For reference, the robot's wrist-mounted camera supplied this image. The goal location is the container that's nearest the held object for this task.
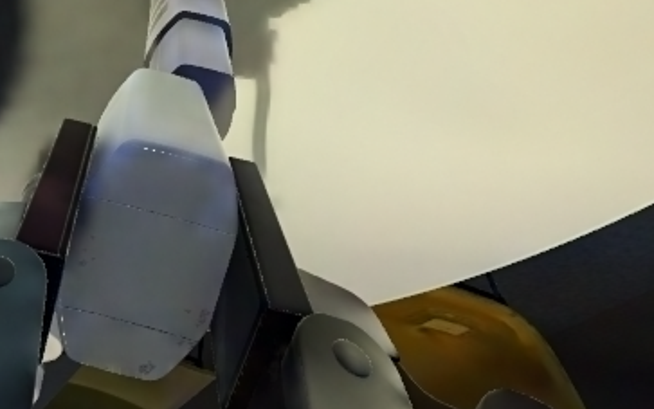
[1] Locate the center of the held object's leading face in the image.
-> [146, 151]
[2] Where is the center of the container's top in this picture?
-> [187, 121]
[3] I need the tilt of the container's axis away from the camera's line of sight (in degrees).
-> 41°
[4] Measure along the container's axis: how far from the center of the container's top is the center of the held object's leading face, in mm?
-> 15.9 mm
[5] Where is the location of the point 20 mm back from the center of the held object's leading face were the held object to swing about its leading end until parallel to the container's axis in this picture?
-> [142, 215]
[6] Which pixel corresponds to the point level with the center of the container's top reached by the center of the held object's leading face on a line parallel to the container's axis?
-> [149, 113]
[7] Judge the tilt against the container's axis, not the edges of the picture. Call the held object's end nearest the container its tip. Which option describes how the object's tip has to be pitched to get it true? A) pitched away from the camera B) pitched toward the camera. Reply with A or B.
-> B
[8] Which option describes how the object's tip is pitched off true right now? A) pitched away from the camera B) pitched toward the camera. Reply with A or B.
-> A
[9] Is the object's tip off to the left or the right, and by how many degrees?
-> The left, 2°
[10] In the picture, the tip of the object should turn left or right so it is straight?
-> right
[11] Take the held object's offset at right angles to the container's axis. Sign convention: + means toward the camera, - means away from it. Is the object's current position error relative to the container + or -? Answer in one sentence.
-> The error is +.
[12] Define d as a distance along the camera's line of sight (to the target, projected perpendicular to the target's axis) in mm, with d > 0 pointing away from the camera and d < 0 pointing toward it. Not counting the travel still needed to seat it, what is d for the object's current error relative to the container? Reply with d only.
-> -3.0
